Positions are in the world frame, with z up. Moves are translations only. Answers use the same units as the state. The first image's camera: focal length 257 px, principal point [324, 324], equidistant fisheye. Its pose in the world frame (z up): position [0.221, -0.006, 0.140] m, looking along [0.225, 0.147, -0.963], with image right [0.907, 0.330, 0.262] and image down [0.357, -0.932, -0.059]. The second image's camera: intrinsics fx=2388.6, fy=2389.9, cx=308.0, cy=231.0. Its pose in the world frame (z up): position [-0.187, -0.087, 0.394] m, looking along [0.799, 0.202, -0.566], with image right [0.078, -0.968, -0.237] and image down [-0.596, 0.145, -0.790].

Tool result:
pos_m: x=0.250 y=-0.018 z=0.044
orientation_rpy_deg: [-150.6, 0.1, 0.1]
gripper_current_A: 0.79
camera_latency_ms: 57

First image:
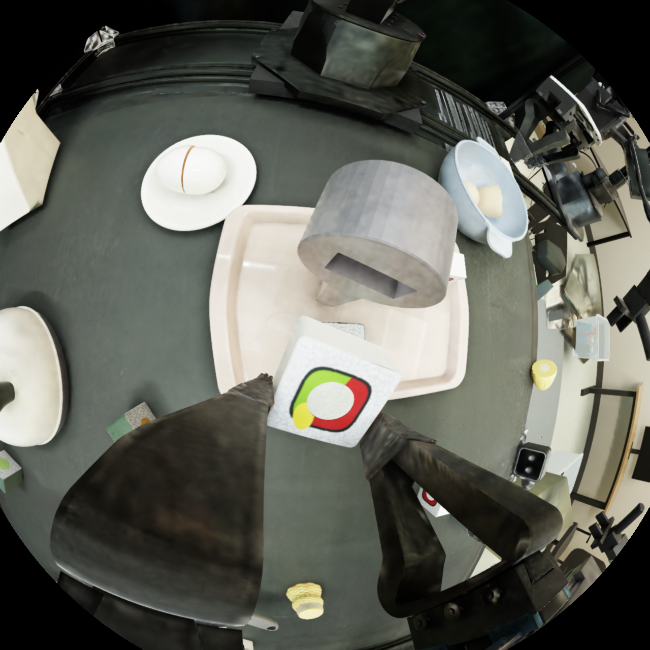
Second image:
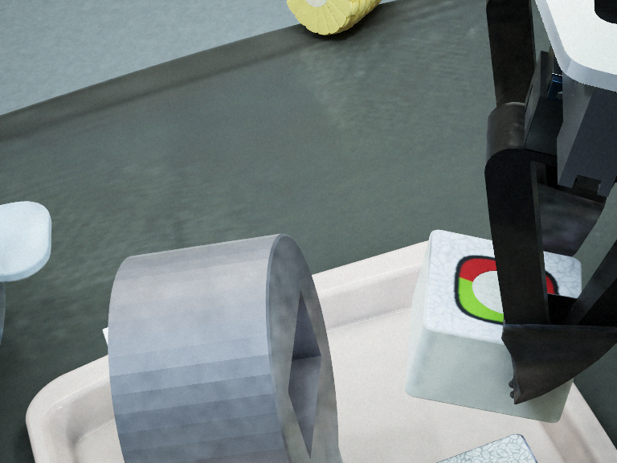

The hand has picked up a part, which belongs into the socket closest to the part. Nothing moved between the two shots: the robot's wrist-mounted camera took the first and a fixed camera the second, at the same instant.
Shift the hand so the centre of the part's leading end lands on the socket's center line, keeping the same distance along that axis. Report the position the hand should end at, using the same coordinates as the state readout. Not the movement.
x=0.256 y=-0.018 z=0.025
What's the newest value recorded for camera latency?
57 ms
